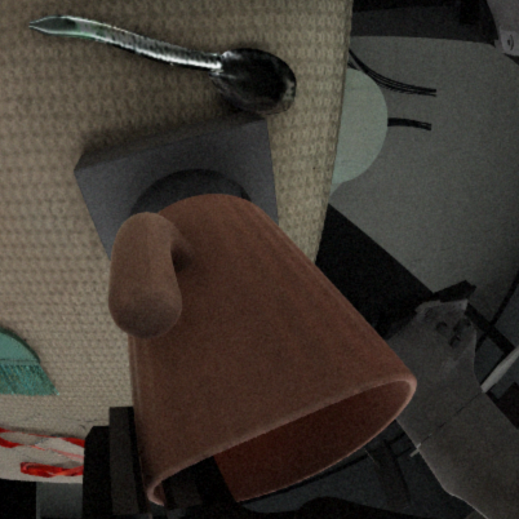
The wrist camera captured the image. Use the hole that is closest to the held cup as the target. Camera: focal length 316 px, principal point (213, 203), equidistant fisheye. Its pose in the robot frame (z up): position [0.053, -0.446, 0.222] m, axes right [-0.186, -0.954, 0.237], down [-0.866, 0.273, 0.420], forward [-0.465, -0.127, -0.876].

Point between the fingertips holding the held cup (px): (144, 442)

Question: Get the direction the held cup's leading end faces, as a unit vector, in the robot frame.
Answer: [0.01, 0.02, -1.00]

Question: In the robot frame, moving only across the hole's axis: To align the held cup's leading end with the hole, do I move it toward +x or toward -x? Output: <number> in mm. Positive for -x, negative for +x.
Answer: 5
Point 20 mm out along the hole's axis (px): (200, 250)
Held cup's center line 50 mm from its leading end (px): (239, 345)

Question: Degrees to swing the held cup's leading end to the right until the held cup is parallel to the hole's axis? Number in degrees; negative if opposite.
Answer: 1

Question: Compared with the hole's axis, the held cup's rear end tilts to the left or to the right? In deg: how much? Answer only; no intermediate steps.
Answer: Right, 1°
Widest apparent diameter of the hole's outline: 131 px
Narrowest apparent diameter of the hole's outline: 111 px

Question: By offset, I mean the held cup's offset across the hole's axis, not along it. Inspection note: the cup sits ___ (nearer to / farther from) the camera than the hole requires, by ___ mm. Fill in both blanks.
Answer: Nearer to, 5 mm

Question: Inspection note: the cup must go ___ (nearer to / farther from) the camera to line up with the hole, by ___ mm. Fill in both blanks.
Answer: Farther from, 5 mm
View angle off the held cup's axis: 39°
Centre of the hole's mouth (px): (193, 231)
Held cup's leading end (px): (205, 265)
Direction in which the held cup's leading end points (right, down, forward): [-0.26, -0.42, 0.87]
